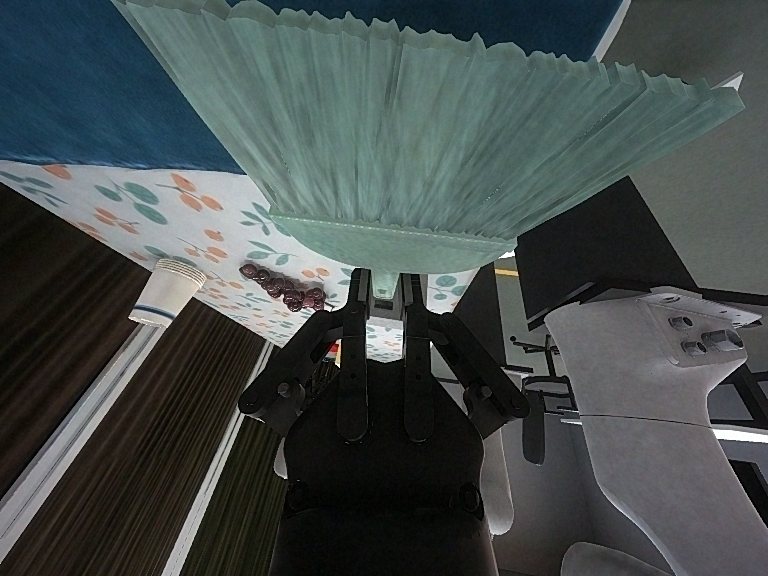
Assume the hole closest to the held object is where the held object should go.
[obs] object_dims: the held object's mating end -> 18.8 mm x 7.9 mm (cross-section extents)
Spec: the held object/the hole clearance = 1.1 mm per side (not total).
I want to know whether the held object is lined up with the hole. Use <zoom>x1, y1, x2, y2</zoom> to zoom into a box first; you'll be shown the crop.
<zoom>340, 220, 440, 320</zoom>
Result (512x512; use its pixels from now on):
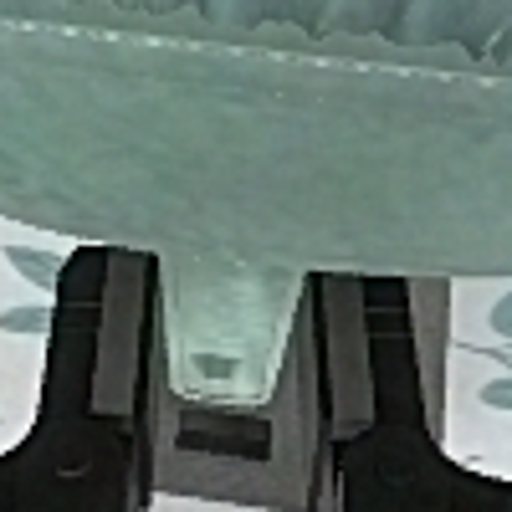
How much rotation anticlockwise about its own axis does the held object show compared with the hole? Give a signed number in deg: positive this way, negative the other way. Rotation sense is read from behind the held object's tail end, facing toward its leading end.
2
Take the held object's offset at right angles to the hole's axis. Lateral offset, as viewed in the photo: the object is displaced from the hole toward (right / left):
Left
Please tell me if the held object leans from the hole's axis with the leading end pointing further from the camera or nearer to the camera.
further
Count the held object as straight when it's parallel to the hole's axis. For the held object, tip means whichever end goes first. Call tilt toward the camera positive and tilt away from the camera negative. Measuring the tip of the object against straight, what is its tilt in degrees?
-11°
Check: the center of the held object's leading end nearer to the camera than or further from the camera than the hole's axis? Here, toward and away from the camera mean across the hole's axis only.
nearer
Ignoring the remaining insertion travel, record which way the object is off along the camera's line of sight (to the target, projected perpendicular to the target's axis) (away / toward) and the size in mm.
Toward, 2.4 mm
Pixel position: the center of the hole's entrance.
[223, 433]
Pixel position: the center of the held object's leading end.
[221, 384]
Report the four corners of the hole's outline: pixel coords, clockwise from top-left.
[178, 405], [274, 420], [268, 462], [171, 447]
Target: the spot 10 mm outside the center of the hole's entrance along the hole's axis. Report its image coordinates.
[226, 413]
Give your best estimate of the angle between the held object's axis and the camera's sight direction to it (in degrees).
15
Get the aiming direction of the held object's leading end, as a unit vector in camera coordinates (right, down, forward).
[-0.05, 0.29, 0.95]
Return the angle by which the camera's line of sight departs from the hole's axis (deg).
24
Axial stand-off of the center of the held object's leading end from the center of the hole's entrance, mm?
Unclear from this far: roughly 7 to 33 mm. A closer look would help.
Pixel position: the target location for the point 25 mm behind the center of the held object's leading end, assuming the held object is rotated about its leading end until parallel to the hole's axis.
[231, 320]
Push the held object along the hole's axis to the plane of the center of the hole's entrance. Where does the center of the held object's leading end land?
[212, 441]
